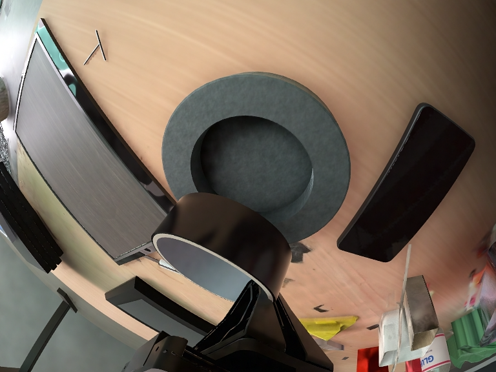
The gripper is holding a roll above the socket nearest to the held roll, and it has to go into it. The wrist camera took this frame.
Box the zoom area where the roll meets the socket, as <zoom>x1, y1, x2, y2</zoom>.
<zoom>70, 70, 370, 370</zoom>
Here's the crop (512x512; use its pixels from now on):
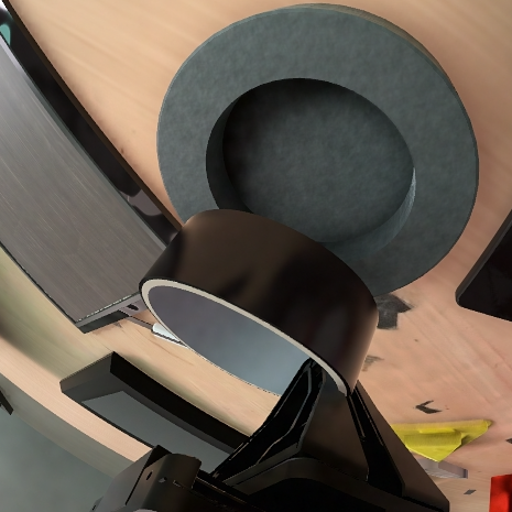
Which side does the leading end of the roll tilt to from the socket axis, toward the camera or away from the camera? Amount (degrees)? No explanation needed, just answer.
15° toward
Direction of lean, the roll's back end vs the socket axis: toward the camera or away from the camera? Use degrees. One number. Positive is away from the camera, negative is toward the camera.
15
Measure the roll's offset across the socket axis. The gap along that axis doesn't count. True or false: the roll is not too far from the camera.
False
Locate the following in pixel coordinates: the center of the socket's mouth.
[305, 184]
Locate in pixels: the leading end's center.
[273, 288]
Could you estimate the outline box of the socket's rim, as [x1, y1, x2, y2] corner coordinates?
[206, 78, 414, 266]
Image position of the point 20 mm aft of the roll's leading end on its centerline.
[250, 330]
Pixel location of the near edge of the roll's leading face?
[295, 229]
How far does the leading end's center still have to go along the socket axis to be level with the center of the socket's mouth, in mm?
27.2 mm
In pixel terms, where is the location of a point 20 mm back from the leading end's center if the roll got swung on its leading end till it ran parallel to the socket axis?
[258, 327]
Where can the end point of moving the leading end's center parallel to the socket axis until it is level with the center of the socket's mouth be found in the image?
[290, 245]
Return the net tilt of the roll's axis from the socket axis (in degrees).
16
